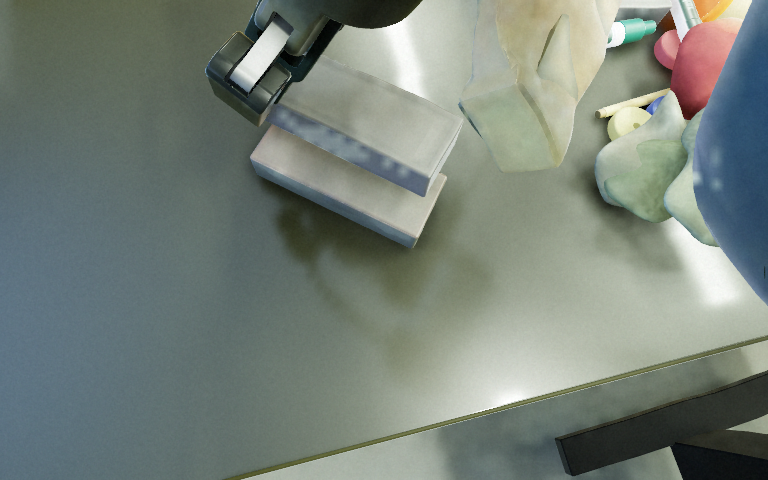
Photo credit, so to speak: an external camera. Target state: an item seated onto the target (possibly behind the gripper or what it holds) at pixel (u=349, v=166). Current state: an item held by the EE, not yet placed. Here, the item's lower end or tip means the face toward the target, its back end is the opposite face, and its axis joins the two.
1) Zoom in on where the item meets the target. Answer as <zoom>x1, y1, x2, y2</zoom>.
<zoom>180, 0, 520, 340</zoom>
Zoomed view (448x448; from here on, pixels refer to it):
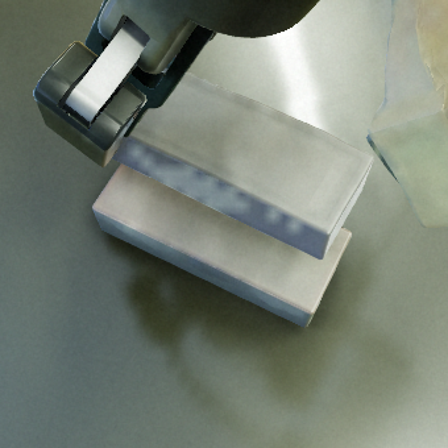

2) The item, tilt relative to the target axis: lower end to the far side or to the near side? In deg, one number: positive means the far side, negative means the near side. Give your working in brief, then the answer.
Lower end at (226, 168)
20 mm back along its center line: (225, 142)
If it were straight, that would be at (226, 145)
The difference has a component of 2.4 px to the far side
At about 1.83 px/mm, that's 2.4 / 1.83 = 1.3 mm
Its back end leans asin(1.3 / 20) = 4° that way, so its lower end points to the near side
Answer: -4

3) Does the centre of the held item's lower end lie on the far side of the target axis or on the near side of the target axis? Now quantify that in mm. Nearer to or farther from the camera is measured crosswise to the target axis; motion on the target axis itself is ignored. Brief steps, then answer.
Lower end at (226, 168), target at (223, 219)
Gap along the axis ≈ 11.4 mm
Pushed straight on, it lands at (226, 180)
Its miss has a component of 38.7 px to the far side
Scale that way ≈ 1.72 px/mm
Offset = 38.7 / 1.72 = 22.5 mm
Answer: 22.5 mm to the far side

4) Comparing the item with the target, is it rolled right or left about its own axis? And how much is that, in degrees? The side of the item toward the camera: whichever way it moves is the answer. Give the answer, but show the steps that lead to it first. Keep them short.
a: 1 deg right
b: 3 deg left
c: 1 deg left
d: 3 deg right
Across its lower end, its midline runs from (116, 116) to (343, 224)
Matched to the target, that would run from (113, 120) to (345, 219)
So it's rolled about 3° left
Answer: b

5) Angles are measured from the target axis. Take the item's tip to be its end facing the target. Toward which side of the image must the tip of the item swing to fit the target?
Left
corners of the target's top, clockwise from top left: (140, 131), (354, 230), (313, 315), (89, 207)
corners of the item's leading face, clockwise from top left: (142, 85), (363, 188), (321, 263), (89, 149)
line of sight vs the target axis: 28 deg
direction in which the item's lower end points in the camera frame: [-0.05, 0.37, 0.93]
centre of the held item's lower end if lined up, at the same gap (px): (224, 208)
